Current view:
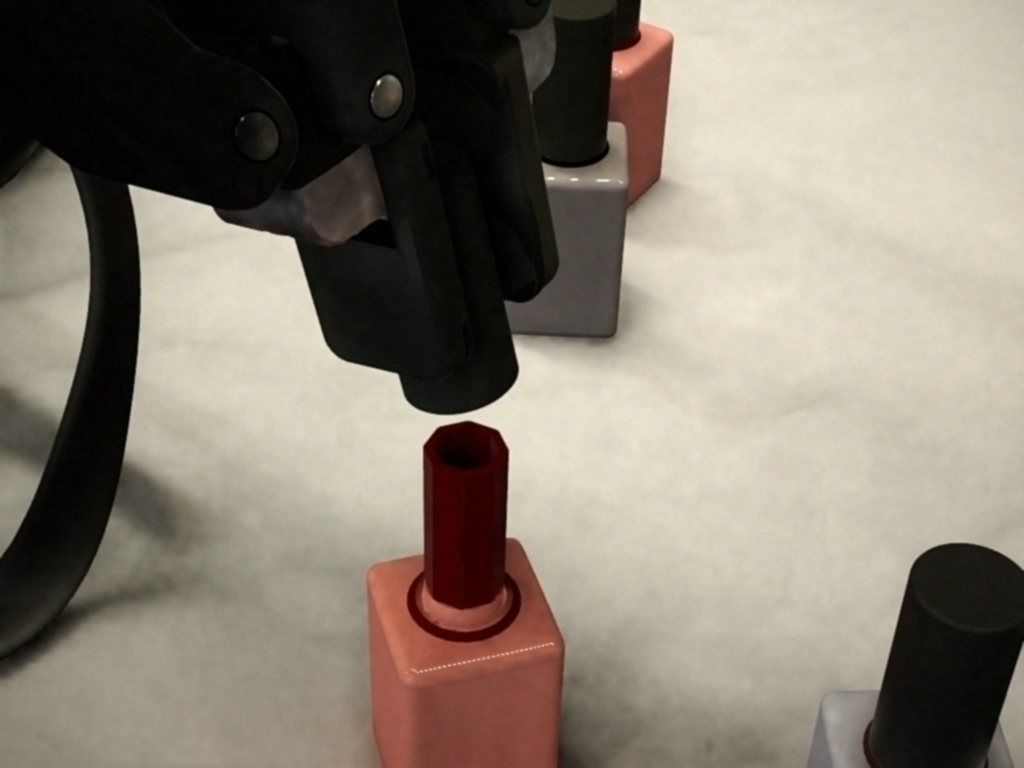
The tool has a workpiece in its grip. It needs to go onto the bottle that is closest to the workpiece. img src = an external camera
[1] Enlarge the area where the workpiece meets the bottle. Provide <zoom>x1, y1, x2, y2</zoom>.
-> <zoom>350, 310, 570, 530</zoom>
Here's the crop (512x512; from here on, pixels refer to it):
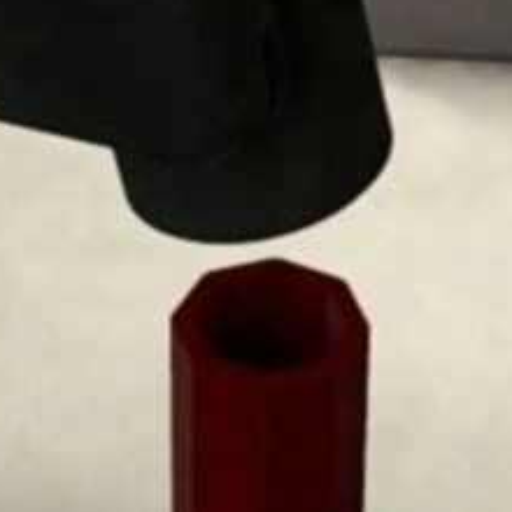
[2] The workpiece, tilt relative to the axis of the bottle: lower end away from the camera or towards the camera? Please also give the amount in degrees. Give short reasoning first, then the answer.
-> If it were straight, the workpiece would be seen about 50° from end-on
It's seen about 55° from end-on
Its tail end leans 55 - 50 = 5° away from the camera, so its lower end points towards the camera
Answer: Towards, 5°
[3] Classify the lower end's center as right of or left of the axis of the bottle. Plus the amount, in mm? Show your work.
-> Lower end at (258, 162), bottle at (270, 322)
Gap along the axis ≈ 14.3 mm
Pushed straight on, it lands at (257, 336)
Its miss has a component of 12.9 px left
Scale that way ≈ 15.74 px/mm
Offset = 12.9 / 15.74 = 0.8 mm
Answer: Left, 0.8 mm
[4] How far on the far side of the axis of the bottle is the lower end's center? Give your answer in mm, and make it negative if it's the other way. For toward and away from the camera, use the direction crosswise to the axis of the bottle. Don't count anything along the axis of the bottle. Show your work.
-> Lower end at (258, 162), bottle at (270, 322)
Gap along the axis ≈ 14.3 mm
Pushed straight on, it lands at (257, 336)
Its miss has a component of 14.0 px towards the camera
Scale that way ≈ 10.51 px/mm
Offset = 14.0 / 10.51 = 1.3 mm
Answer: -1.3
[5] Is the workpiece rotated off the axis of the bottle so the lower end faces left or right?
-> Right
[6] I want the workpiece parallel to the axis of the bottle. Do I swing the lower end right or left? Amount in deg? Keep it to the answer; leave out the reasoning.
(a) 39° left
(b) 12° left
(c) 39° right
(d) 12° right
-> b
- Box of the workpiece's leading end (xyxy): [124, 82, 394, 247]
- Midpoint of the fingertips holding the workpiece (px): (228, 6)
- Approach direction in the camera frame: [-0.03, 0.77, 0.64]
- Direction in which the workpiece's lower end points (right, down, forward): [0.19, 0.80, 0.58]
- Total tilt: 13°
